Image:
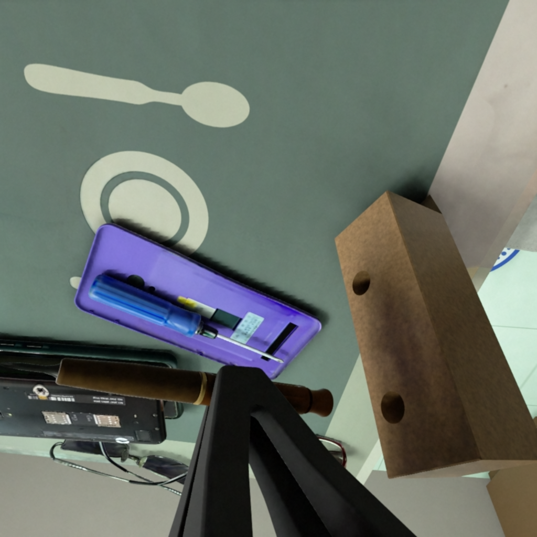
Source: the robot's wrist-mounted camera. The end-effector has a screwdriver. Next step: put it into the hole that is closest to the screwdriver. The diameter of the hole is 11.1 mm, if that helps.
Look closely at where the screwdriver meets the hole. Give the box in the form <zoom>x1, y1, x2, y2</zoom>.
<zoom>240, 310, 410, 480</zoom>
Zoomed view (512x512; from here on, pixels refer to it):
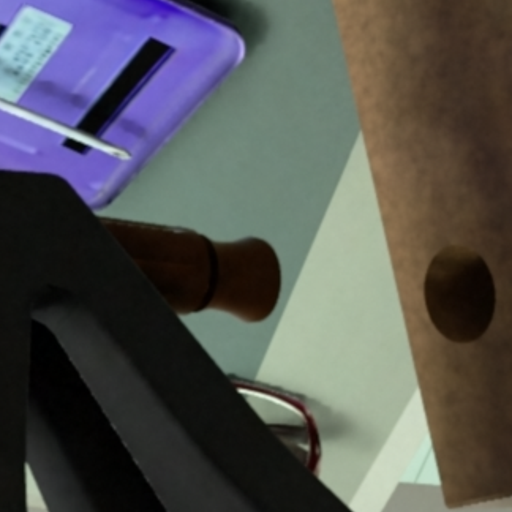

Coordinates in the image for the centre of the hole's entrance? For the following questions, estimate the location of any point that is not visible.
[458, 293]

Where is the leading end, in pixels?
[258, 280]

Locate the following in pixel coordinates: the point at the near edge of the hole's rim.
[495, 296]

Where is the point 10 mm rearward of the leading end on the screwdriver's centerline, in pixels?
[188, 271]

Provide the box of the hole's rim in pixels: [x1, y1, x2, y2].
[424, 244, 495, 343]

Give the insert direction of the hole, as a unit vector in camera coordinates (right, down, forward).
[0.86, 0.23, 0.46]

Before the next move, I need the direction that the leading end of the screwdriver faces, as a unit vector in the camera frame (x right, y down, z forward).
[0.86, 0.25, 0.45]

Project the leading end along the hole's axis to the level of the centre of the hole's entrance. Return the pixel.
[400, 292]

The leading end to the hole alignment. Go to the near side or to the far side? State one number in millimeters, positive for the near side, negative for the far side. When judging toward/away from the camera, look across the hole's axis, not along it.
9.4

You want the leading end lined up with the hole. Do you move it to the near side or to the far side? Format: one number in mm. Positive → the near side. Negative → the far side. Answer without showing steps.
9.4
